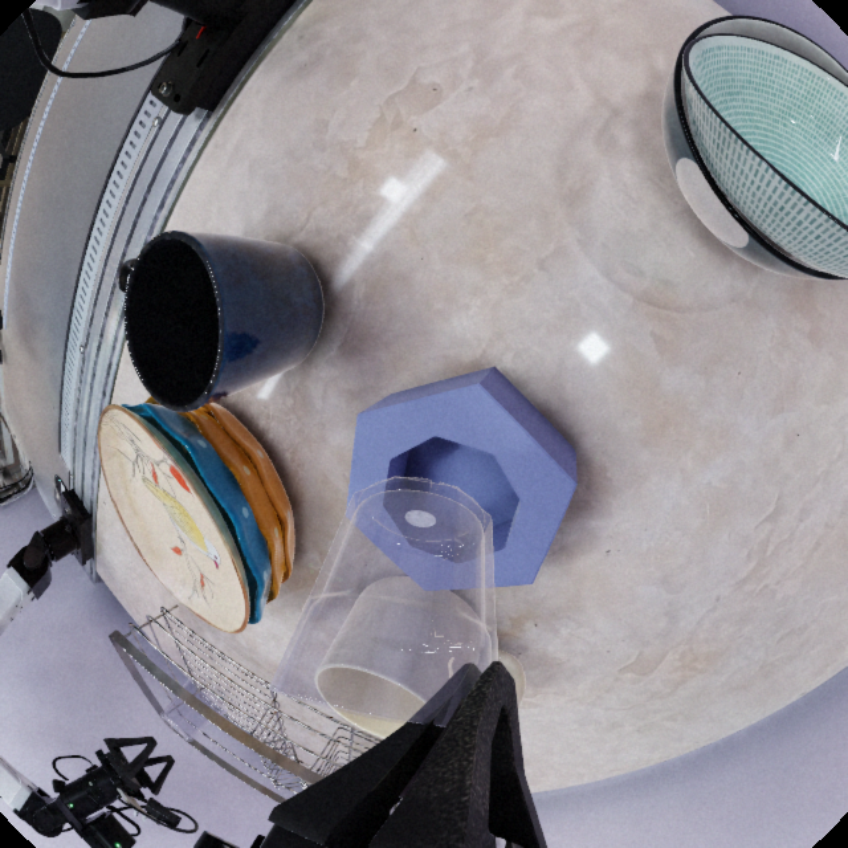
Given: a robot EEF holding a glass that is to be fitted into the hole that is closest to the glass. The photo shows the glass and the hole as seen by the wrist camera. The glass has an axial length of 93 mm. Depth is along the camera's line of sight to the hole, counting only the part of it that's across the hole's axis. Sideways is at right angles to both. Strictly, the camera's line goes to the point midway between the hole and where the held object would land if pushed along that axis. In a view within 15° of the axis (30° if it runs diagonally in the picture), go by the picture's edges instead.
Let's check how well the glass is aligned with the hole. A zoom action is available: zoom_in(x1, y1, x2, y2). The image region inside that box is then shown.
zoom_in(140, 360, 590, 810)
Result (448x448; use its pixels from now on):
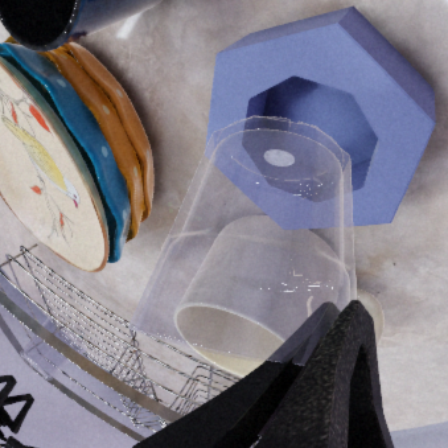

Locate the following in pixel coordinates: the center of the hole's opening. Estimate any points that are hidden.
[306, 144]

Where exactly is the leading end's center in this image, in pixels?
[280, 153]

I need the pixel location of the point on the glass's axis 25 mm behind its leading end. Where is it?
[271, 202]

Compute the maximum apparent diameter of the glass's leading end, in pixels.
127 px

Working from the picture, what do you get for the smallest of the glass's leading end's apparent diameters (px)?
66 px

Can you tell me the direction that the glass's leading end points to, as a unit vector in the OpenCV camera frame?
[0.15, -0.71, 0.69]

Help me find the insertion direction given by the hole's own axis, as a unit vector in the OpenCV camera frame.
[0.33, -0.31, 0.89]

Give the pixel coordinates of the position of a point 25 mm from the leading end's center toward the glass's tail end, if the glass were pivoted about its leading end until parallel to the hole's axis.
[259, 183]

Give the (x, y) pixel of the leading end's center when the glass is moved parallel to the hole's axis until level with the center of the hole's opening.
[289, 139]

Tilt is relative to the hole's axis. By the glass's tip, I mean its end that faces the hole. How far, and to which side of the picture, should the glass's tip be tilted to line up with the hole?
19.0° to the right

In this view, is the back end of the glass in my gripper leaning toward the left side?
No

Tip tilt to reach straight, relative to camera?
20.3° away from the camera.
